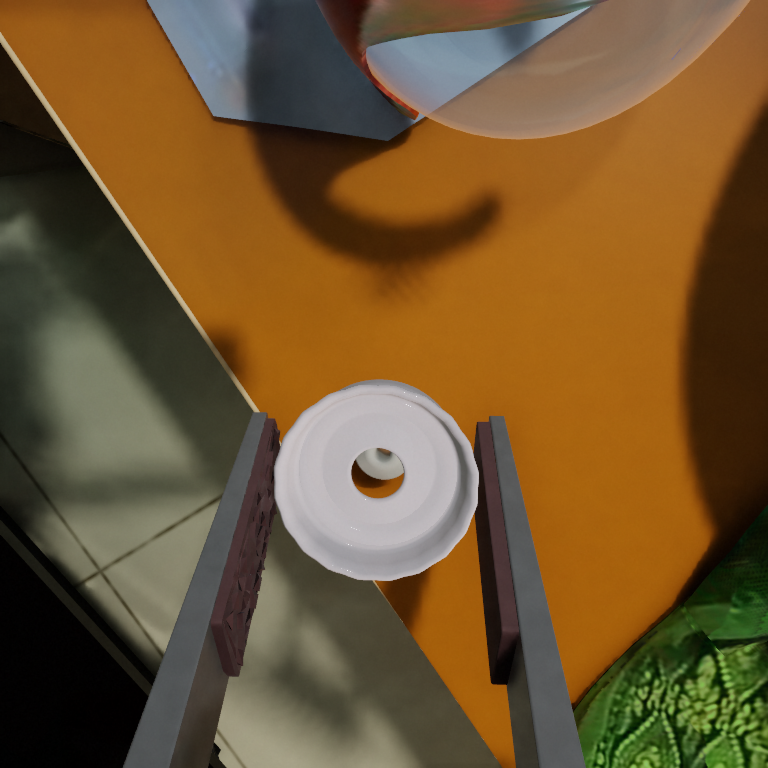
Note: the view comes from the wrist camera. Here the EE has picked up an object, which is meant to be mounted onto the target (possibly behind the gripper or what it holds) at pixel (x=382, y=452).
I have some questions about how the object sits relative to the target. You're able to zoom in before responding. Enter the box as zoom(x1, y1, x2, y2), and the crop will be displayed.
zoom(260, 270, 540, 550)
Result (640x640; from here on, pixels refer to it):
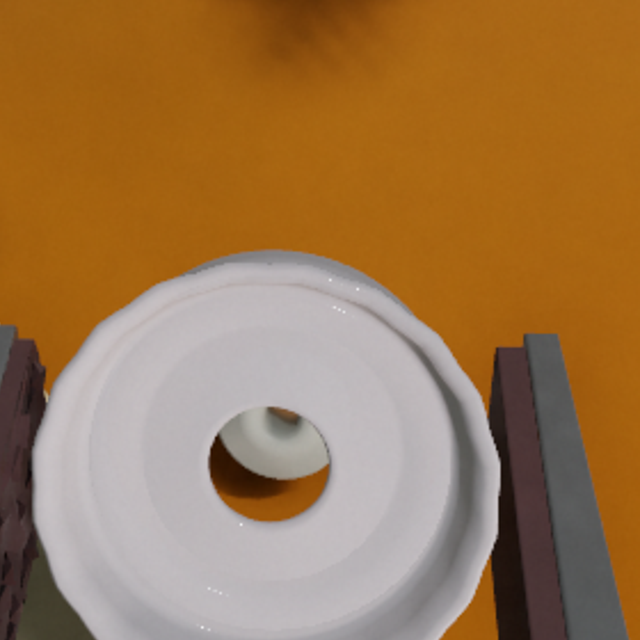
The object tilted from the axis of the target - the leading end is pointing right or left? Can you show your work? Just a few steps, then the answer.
Leading end at (274, 426)
20 mm back along its center line: (265, 484)
If it were straight, that would be at (251, 486)
The difference has a component of 12.0 px right
At about 9.8 px/mm, that's 12.0 / 9.8 = 1.2 mm
Its back end leans asin(1.2 / 20) = 3° that way, so its leading end points left
So: Left
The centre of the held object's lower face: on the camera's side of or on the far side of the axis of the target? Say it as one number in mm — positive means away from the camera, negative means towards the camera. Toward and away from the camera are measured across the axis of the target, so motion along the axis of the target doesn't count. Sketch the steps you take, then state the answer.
Leading end at (274, 426), target at (280, 416)
Gap along the axis ≈ 10.9 mm
Pushed straight on, it lands at (284, 399)
Its miss has a component of 17.5 px towards the camera
Scale that way ≈ 7.75 px/mm
Offset = 17.5 / 7.75 = 2.3 mm
So: -2.3
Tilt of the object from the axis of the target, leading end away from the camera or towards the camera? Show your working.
Leading end at (274, 426)
20 mm back along its center line: (265, 484)
If it were straight, that would be at (251, 486)
The difference has a component of 6.5 px towards the camera
At about 9.23 px/mm, that's 6.5 / 9.23 = 0.7 mm
Its back end leans asin(0.7 / 20) = 2° that way, so its leading end points away from the camera
So: Away
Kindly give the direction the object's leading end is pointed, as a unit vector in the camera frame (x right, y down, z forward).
[0.04, -0.18, 0.98]
